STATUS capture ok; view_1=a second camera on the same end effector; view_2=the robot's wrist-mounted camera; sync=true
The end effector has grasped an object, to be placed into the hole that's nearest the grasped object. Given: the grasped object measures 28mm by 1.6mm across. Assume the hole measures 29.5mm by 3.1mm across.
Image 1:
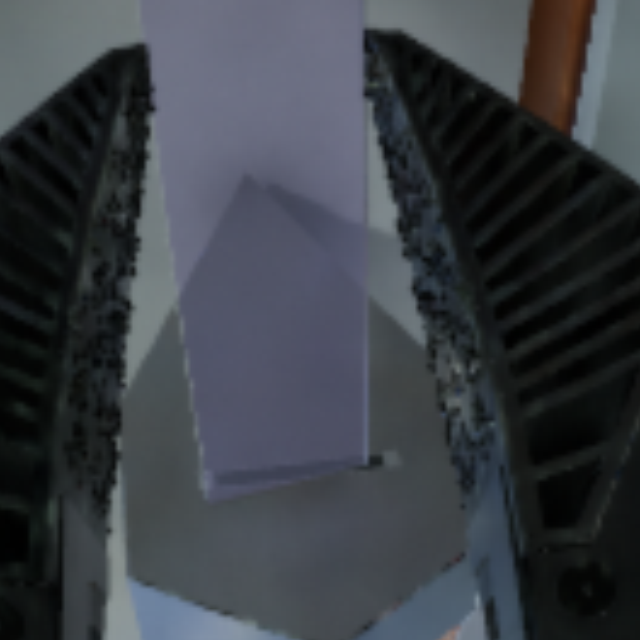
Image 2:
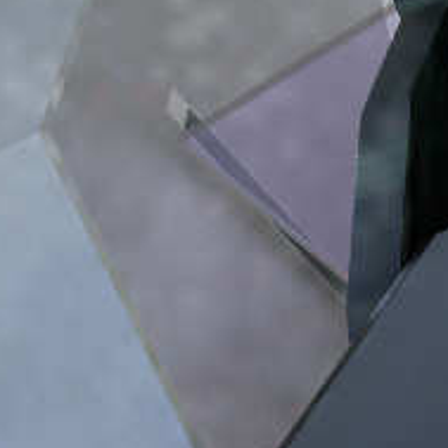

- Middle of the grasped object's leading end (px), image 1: [288, 484]
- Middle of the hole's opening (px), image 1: [299, 471]
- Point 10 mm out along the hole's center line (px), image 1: [300, 440]
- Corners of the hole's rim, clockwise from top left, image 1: [213, 472], [381, 452], [385, 467], [215, 487]
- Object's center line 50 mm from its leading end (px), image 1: [273, 279]
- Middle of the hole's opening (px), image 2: [272, 209]
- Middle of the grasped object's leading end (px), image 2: [267, 212]
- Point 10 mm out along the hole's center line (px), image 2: [351, 171]
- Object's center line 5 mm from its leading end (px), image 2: [307, 188]
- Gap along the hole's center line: 1.8 mm
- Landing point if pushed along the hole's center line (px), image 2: [253, 219]
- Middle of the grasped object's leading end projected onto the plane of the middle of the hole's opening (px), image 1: [288, 489]
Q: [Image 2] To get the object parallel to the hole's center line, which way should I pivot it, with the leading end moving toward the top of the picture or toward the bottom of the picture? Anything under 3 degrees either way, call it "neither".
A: Up
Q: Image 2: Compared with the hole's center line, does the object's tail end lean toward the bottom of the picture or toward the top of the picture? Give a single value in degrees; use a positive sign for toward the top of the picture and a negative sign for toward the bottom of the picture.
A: 5
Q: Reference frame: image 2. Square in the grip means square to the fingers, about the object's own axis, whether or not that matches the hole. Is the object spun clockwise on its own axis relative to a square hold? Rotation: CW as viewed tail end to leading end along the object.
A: No
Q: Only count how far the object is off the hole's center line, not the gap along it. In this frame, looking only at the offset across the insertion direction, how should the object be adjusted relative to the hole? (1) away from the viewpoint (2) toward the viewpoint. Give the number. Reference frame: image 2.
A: 1
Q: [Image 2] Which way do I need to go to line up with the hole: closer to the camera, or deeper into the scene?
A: Deeper into the scene.
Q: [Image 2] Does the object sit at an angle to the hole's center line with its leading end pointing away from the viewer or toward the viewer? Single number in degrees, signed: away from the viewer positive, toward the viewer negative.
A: -4
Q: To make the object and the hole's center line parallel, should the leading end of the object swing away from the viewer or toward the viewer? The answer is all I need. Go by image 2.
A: Away
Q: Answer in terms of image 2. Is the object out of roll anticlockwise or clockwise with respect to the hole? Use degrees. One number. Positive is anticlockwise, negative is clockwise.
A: 9
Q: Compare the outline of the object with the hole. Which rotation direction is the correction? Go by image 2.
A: Clockwise
